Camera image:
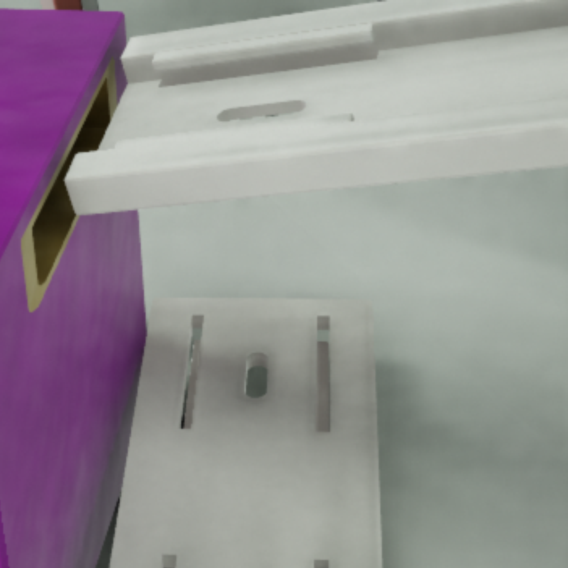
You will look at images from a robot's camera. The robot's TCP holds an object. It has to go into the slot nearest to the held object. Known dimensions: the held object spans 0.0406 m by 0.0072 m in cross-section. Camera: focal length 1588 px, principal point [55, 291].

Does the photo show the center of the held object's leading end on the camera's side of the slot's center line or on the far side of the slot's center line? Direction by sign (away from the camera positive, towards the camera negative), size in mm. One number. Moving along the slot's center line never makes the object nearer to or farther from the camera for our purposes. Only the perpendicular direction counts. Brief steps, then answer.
Leading end at [104, 122], slot at [75, 178]
Gap along the axis ≈ 3.1 mm
Pushed straight in, it lands at [84, 121]
Its miss has a component of 5.9 px away from the camera
Scale that way ≈ 1.69 px/mm
Offset = 5.9 / 1.69 = 3.5 mm
Answer: 3.5
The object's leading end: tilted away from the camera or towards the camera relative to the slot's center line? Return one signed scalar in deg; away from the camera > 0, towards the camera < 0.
7
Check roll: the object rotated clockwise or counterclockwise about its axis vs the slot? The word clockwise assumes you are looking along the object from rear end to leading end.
Counterclockwise
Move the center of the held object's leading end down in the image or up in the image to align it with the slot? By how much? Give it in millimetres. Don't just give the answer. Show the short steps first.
Leading end at [104, 122], slot at [75, 178]
Gap along the axis ≈ 3.1 mm
Pushed straight in, it lands at [84, 121]
Its miss has a component of 58.0 px up in the image
Scale that way ≈ 6.88 px/mm
Offset = 58.0 / 6.88 = 8.4 mm
Answer: 8.4 mm down
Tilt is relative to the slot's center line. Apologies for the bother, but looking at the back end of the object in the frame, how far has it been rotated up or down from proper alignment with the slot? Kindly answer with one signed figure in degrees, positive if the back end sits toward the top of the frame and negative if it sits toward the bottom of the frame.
+9°
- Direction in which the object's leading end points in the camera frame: [-0.92, 0.08, 0.38]
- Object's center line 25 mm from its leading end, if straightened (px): [275, 129]
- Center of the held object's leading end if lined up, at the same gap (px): [95, 180]
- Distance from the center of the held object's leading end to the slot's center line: 9.1 mm
